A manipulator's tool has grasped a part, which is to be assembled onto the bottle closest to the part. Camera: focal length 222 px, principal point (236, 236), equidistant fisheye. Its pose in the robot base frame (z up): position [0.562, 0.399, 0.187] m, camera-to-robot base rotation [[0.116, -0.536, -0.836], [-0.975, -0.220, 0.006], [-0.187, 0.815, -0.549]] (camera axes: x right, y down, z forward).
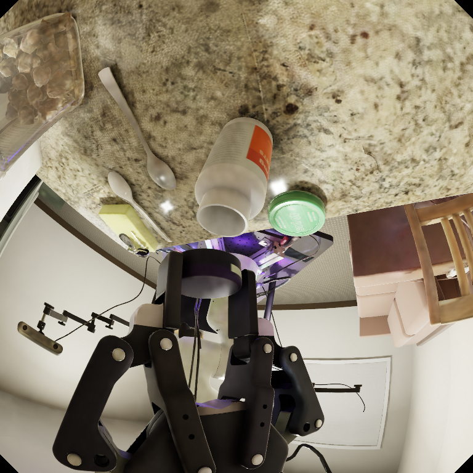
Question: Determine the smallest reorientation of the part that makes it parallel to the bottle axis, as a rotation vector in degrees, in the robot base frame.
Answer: [-13, -1, 0]

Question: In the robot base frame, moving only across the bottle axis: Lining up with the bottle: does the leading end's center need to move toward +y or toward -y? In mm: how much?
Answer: 1.9 mm -y

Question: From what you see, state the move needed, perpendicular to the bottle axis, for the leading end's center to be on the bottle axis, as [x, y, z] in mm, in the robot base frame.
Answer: [1.5, -1.9, 0.0]

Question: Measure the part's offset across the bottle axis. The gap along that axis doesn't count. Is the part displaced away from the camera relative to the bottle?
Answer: Yes

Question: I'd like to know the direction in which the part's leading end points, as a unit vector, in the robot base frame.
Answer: [-0.01, 0.23, -0.97]

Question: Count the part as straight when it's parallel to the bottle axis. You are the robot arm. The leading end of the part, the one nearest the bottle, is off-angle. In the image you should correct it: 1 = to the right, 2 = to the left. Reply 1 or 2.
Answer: 1

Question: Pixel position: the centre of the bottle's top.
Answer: (221, 221)

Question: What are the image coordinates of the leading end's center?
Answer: (206, 265)

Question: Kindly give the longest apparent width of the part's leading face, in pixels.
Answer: 69

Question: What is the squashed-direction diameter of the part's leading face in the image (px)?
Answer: 31

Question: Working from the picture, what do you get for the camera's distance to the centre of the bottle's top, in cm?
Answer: 14.3 cm

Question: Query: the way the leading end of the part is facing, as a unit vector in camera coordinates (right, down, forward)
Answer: [-0.04, -0.84, 0.55]

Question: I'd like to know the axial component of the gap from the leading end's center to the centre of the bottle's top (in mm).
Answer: 31.4

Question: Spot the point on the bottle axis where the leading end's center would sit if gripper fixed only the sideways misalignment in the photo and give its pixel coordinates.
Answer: (209, 264)

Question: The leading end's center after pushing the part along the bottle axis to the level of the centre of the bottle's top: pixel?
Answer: (218, 222)
